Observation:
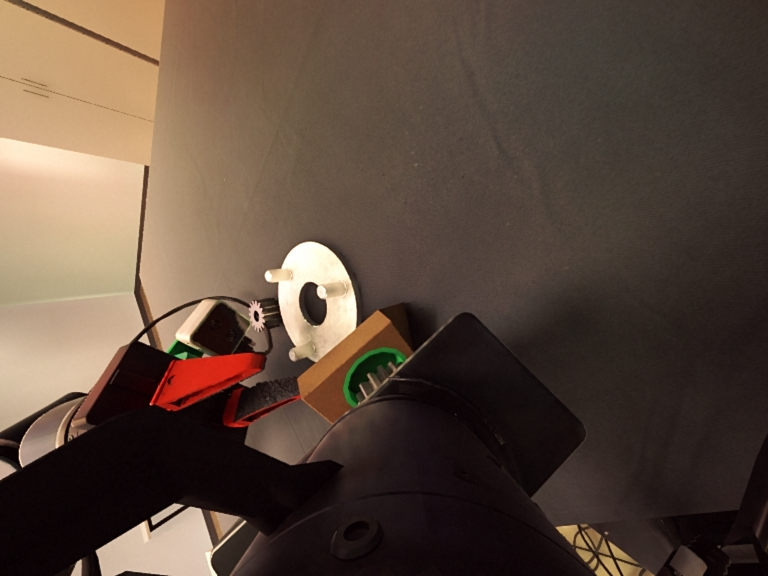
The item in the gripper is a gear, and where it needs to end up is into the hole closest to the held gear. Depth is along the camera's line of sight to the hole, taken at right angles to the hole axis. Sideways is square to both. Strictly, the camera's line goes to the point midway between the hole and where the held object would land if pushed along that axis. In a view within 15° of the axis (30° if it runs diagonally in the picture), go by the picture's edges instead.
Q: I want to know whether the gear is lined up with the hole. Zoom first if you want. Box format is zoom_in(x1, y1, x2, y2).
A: zoom_in(320, 320, 440, 440)
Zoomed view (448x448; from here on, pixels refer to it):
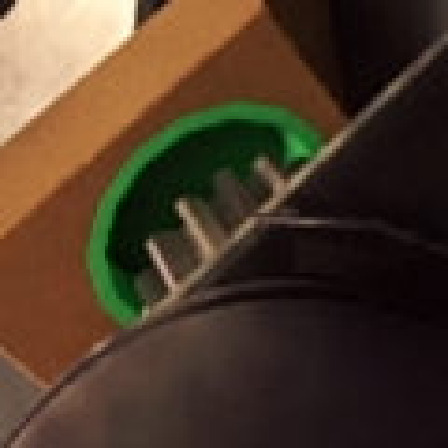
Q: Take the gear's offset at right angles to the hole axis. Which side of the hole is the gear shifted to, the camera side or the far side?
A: The far side, 2 mm.
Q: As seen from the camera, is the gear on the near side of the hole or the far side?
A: far
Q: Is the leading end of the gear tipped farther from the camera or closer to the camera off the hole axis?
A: Closer
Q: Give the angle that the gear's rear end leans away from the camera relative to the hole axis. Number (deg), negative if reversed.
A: 8
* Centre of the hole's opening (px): [218, 225]
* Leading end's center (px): [243, 248]
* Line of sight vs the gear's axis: 52°
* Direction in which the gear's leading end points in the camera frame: [-0.44, -0.38, 0.81]
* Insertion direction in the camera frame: [-0.41, -0.25, 0.88]
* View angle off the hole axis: 42°
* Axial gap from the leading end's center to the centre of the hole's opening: 7 mm
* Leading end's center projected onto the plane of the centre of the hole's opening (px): [228, 226]
